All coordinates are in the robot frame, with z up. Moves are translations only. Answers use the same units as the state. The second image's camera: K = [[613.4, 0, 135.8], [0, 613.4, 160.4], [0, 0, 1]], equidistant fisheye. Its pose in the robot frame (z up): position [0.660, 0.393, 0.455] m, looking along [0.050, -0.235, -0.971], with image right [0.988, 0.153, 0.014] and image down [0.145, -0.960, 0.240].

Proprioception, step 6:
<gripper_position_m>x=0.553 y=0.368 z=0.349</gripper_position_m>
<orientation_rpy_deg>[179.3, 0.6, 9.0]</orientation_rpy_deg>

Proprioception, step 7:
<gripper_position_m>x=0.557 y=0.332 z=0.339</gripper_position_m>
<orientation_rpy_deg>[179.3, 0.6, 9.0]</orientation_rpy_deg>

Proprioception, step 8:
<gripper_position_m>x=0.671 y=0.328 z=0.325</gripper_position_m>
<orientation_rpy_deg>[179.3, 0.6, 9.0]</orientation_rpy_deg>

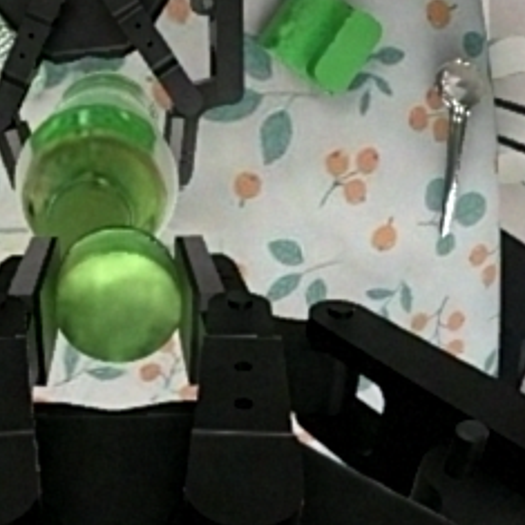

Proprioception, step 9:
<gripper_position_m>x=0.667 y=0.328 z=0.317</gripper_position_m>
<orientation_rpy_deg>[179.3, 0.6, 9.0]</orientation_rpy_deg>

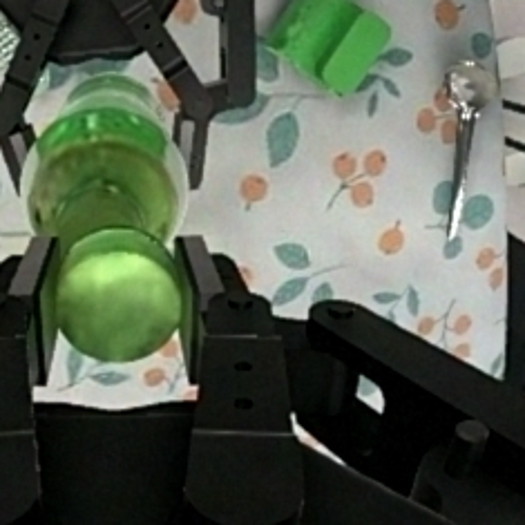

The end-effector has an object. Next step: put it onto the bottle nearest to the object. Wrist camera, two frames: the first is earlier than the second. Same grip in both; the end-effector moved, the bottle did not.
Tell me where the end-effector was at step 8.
x=0.671 y=0.328 z=0.325
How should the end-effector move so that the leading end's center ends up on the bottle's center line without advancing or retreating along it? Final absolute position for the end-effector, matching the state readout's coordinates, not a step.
x=0.661 y=0.327 z=0.317
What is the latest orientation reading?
[179.3, 0.6, 9.0]
